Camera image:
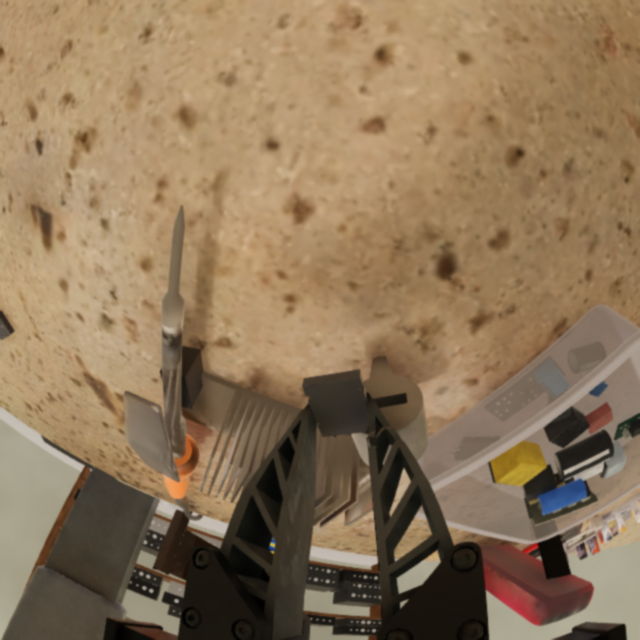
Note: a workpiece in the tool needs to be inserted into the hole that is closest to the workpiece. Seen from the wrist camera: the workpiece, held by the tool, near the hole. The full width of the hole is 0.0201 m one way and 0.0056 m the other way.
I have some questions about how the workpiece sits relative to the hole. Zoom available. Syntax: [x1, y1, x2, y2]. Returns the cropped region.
[260, 340, 440, 520]
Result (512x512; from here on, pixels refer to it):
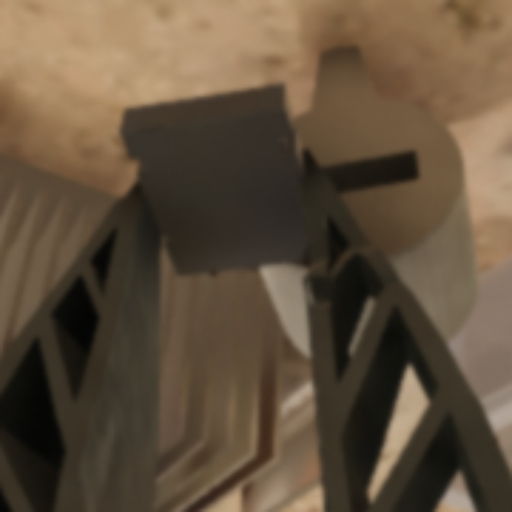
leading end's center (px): (253, 270)
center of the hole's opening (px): (348, 176)
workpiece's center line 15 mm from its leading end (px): (228, 190)
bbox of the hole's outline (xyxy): [279, 150, 419, 202]
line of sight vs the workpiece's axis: 43.9°
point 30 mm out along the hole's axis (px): (302, 15)
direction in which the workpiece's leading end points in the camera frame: [0.26, 0.86, 0.43]
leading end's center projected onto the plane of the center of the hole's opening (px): (254, 272)
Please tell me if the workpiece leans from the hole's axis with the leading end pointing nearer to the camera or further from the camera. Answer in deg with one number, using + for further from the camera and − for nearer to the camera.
-4.7
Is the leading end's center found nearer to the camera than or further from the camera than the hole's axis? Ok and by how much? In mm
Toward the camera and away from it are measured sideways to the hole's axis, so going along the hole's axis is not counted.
11.2 mm nearer
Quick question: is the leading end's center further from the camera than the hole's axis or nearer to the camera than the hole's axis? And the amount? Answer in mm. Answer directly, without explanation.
11.2 mm nearer
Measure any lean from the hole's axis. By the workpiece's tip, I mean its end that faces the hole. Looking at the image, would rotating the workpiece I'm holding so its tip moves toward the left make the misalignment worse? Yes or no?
Yes
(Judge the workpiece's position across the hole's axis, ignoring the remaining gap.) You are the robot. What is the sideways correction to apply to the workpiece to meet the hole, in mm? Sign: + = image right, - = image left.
+16.3 mm
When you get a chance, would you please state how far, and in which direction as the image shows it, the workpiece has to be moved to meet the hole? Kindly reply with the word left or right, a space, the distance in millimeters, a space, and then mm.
right 16.3 mm
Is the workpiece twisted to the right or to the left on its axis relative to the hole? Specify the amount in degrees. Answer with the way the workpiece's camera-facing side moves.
0.7° right
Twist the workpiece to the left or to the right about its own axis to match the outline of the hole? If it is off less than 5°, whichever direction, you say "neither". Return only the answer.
neither
